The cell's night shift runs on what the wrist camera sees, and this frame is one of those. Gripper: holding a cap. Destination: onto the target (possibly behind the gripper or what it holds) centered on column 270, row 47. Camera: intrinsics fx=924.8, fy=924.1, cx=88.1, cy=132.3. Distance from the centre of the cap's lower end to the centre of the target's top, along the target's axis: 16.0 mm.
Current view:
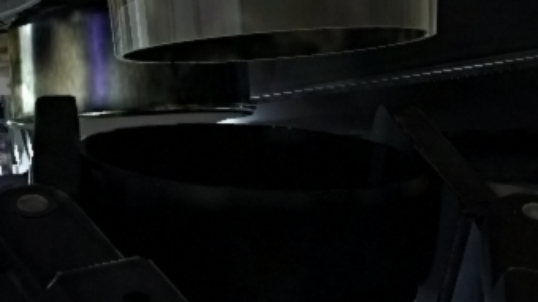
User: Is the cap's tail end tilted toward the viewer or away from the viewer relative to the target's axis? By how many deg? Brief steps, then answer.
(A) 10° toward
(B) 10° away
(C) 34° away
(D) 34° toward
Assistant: If it were straight, the cap would be seen about 91° from end-on
It's seen about 101° from end-on
Its tail end leans 101 - 91 = 10° away from the viewer, so its leading end points toward the viewer
So: B
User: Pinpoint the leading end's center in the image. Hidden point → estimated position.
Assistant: (246, 151)
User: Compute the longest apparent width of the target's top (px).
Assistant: 322 px
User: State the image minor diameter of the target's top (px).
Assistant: 28 px
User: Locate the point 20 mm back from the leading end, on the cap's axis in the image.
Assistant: (239, 272)
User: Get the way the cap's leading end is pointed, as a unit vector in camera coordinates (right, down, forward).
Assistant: [0.03, -0.98, -0.18]
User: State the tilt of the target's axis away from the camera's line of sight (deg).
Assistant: 85°
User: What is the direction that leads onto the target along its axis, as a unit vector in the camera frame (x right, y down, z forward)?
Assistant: [-0.06, -1.00, 0.01]
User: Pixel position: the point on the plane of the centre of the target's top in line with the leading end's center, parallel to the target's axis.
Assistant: (240, 50)
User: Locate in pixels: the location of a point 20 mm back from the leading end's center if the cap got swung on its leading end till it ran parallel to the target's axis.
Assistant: (254, 277)
